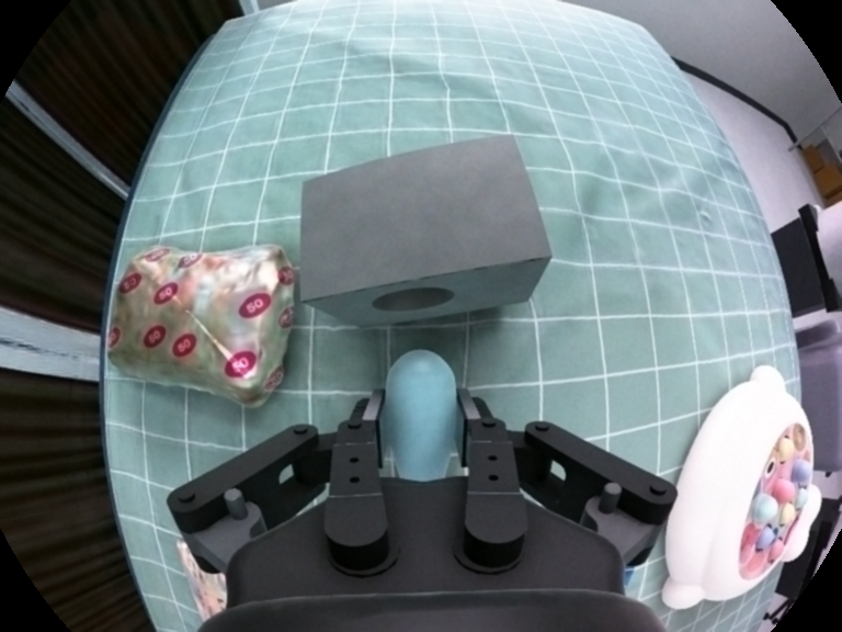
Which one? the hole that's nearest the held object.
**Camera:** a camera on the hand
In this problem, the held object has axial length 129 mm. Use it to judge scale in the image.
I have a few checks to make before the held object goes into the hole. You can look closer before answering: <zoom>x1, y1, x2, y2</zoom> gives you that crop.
<zoom>290, 230, 600, 540</zoom>
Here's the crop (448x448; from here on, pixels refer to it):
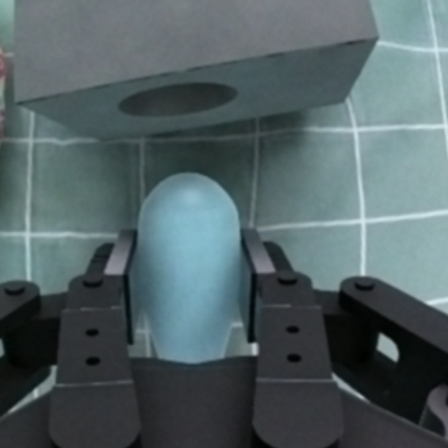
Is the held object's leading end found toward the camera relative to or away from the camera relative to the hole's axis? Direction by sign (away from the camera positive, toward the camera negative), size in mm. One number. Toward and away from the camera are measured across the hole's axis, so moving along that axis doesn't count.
5
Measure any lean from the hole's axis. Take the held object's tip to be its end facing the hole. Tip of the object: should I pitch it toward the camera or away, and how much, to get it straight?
Away, 3°
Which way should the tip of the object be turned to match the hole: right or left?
Left
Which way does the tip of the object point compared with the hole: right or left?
Right
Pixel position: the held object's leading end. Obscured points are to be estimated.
(187, 172)
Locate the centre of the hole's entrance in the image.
(178, 101)
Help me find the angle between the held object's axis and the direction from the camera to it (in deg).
86 degrees
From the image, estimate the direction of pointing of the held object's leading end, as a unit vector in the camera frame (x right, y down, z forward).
[-0.02, -0.99, 0.17]
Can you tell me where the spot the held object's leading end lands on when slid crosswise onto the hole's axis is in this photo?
(187, 171)
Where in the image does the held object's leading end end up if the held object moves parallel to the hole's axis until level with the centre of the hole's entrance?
(179, 105)
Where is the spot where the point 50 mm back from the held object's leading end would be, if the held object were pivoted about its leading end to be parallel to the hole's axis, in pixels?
(207, 332)
